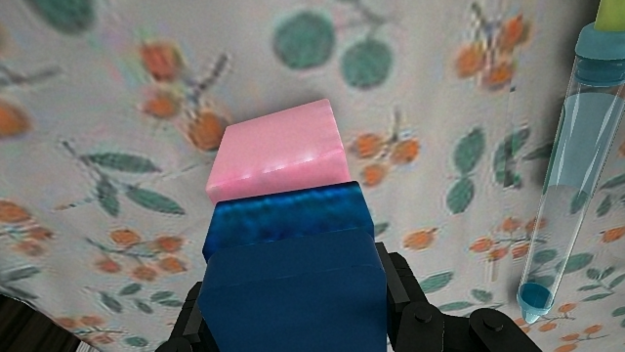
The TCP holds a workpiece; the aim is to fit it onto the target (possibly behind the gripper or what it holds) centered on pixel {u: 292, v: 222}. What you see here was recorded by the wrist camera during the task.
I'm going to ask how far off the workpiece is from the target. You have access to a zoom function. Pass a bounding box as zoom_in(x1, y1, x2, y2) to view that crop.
zoom_in(130, 12, 470, 352)
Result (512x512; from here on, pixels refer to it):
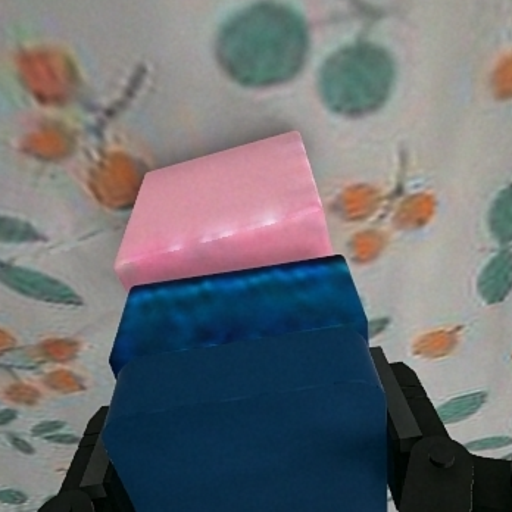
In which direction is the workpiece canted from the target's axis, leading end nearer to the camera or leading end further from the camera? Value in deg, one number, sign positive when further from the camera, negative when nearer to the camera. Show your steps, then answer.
If it were straight, the workpiece would be seen about 47° from end-on
It's seen about 42° from end-on
Its rear end leans 47 - 42 = 5° nearer to the camera, so its leading end points further from the camera
Answer: 5
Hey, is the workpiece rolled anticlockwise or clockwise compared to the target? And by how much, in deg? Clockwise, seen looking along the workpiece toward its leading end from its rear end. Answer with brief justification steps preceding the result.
Across its leading end, its midline runs from (156, 362) to (349, 332)
Matched to the target, that would run from (161, 371) to (347, 321)
So it's rolled about 8° clockwise
Answer: clockwise, 8 degrees
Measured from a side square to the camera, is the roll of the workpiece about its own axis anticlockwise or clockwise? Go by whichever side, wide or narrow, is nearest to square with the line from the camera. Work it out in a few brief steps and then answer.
Across its leading end, its midline runs from (156, 362) to (349, 332)
Square to the camera, that would run from (154, 354) to (349, 339)
So it's rolled about 6° anticlockwise
Answer: anticlockwise
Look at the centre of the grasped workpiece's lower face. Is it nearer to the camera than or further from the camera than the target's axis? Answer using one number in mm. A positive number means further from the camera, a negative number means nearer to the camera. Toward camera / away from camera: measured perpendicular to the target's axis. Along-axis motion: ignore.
-0.9
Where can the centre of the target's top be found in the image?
(245, 317)
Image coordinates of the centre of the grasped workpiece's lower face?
(253, 347)
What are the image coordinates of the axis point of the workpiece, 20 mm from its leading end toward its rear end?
(256, 393)
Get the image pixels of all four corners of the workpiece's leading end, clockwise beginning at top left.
(129, 283), (344, 250), (353, 398), (179, 425)
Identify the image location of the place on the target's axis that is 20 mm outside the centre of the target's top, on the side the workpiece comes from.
(246, 360)
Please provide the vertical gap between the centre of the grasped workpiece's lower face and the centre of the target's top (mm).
15.1 mm
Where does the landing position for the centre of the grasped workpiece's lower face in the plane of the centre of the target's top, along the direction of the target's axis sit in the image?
(251, 315)
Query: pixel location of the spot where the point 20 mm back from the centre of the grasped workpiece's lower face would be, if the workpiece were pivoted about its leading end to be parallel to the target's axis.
(255, 397)
